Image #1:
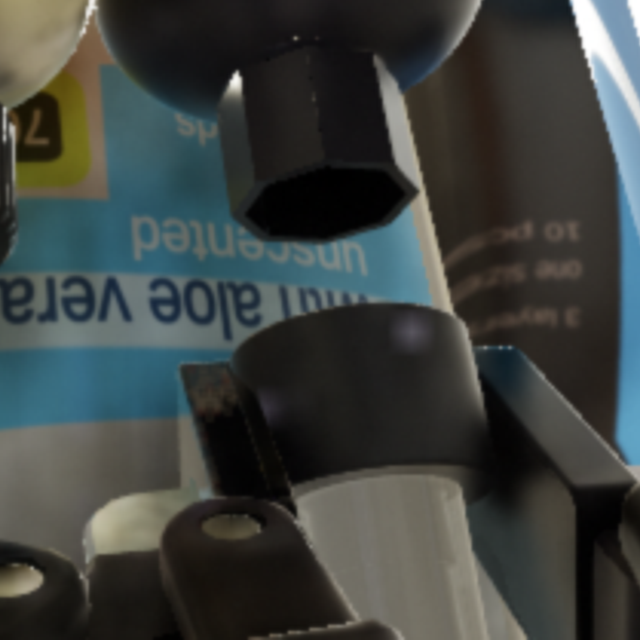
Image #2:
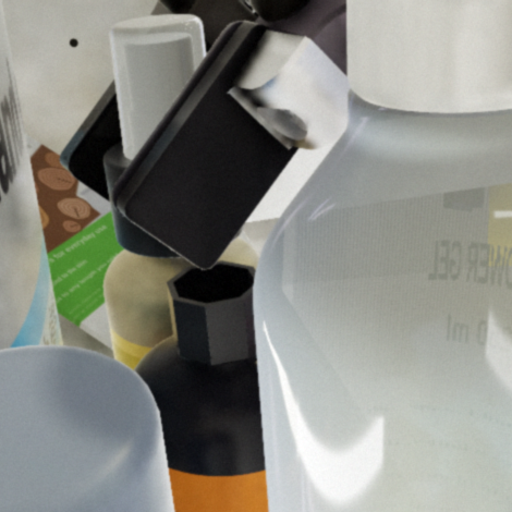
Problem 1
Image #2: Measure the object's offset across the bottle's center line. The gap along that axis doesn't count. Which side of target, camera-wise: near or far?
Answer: Near.
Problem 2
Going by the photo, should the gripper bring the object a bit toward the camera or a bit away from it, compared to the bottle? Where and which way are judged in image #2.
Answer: A bit away from the camera, 3.6 mm.
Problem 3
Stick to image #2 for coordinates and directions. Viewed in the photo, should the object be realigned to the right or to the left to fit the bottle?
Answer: Right
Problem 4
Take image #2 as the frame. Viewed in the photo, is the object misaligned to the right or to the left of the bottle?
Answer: Left
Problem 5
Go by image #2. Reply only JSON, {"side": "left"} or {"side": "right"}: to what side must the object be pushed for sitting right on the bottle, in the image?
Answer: {"side": "right"}
